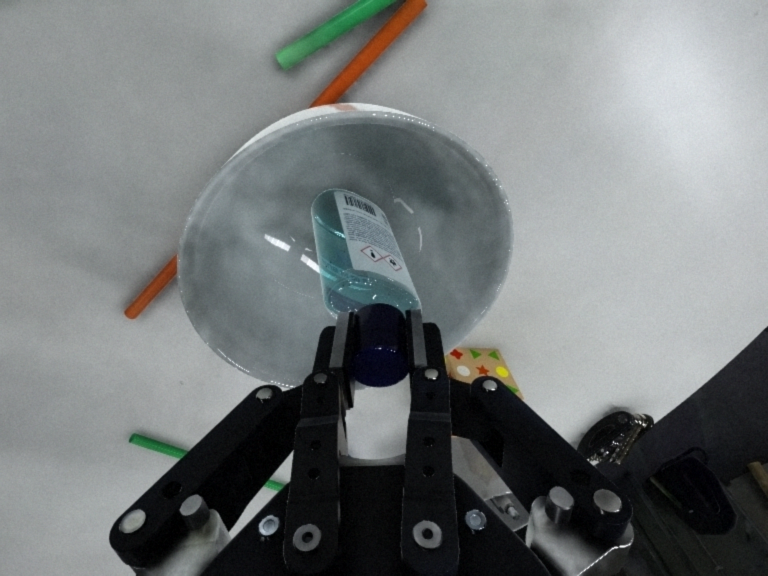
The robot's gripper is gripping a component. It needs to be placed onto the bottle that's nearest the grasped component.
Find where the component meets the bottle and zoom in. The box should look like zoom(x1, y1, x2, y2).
zoom(320, 260, 430, 370)
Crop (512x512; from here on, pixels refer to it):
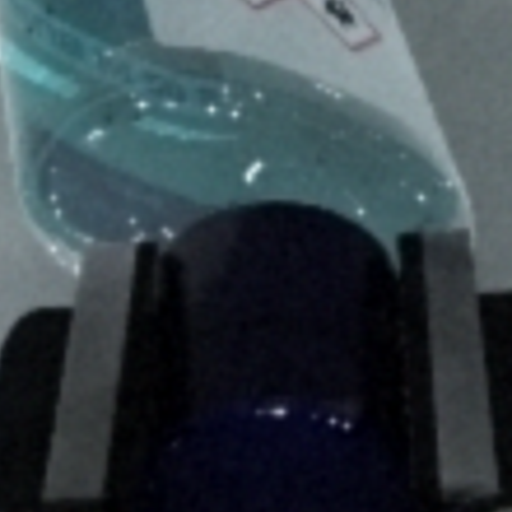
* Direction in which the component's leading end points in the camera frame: [-0.01, -0.64, 0.77]
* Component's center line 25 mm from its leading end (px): (276,496)
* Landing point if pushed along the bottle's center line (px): (265,257)
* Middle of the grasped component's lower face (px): (275,292)
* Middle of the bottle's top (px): (266,254)
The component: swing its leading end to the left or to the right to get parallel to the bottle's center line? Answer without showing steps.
Left
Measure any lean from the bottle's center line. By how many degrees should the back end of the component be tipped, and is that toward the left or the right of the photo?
11°, toward the right.
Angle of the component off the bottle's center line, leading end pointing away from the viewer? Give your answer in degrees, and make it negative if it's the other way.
2
